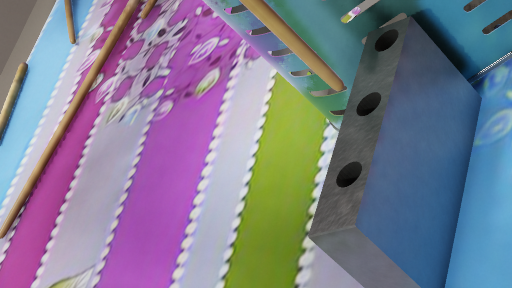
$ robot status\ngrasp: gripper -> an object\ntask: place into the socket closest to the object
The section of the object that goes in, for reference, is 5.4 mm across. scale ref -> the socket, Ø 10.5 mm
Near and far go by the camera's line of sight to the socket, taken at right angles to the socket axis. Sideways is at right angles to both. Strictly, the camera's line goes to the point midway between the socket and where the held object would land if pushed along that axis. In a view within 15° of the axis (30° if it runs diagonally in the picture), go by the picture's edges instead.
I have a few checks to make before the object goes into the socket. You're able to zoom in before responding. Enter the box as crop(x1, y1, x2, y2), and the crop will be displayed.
crop(290, 50, 400, 160)
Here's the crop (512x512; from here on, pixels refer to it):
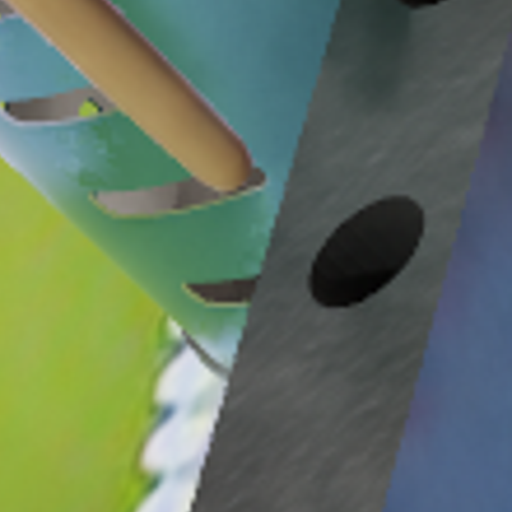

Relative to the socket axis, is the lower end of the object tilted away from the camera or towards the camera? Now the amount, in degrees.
Towards, 3°

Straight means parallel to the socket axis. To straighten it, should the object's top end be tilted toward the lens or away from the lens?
Toward the lens, 3 degrees.

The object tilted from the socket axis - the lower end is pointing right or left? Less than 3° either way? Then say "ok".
ok

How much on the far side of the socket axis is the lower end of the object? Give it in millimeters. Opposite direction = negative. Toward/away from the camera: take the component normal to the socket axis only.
1.3
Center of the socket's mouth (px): (366, 251)
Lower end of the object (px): (241, 179)
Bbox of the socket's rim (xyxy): [308, 195, 424, 308]
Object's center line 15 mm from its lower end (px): (111, 50)
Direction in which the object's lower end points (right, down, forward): [0.66, 0.60, 0.44]
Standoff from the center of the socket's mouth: 11.3 mm
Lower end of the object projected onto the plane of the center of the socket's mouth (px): (331, 272)
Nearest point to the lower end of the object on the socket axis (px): (276, 158)
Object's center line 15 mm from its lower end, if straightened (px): (117, 51)
